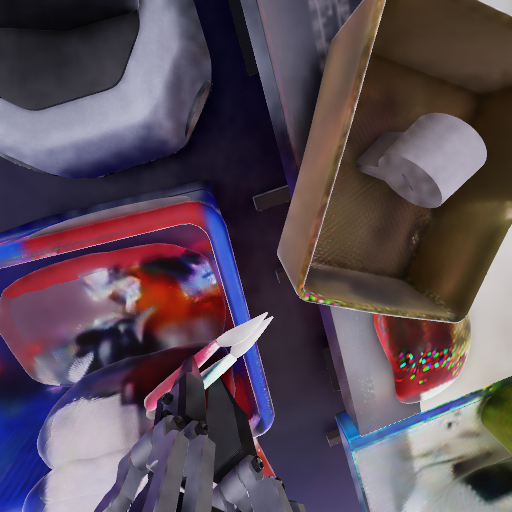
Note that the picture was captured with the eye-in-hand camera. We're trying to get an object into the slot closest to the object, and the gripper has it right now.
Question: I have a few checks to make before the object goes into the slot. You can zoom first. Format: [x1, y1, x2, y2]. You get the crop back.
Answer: [160, 110, 460, 410]
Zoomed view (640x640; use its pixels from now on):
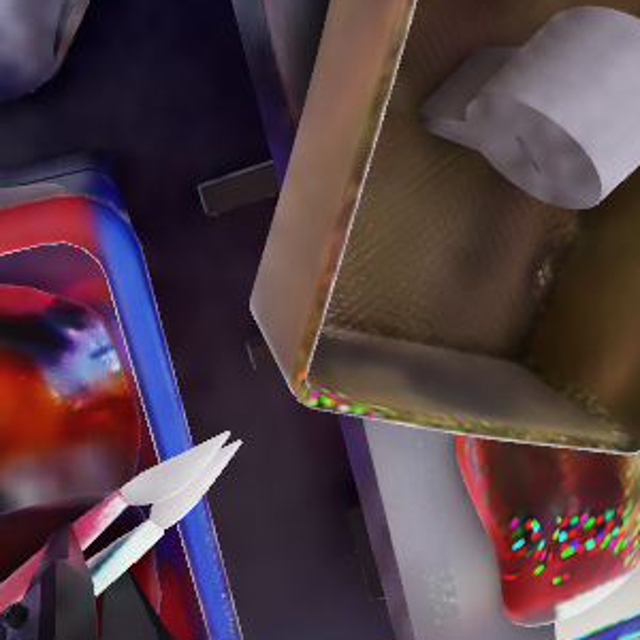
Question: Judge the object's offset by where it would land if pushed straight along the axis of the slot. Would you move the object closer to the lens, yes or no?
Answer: Yes
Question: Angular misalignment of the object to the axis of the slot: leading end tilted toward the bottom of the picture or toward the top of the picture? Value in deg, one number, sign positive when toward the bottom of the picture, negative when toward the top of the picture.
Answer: 4
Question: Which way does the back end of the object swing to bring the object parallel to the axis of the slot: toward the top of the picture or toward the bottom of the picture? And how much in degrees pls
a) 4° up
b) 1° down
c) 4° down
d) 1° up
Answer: c
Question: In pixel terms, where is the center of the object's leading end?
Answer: (235, 436)
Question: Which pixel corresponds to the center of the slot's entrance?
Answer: (528, 154)
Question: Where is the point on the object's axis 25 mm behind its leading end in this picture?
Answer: (170, 490)
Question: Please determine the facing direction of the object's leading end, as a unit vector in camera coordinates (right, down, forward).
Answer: [0.74, -0.66, -0.13]
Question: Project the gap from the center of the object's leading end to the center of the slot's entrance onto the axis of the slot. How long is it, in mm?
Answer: 106.5 mm
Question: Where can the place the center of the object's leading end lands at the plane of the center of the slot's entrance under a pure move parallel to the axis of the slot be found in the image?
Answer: (520, 159)
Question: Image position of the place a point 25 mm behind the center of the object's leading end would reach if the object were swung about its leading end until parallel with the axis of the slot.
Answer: (174, 495)
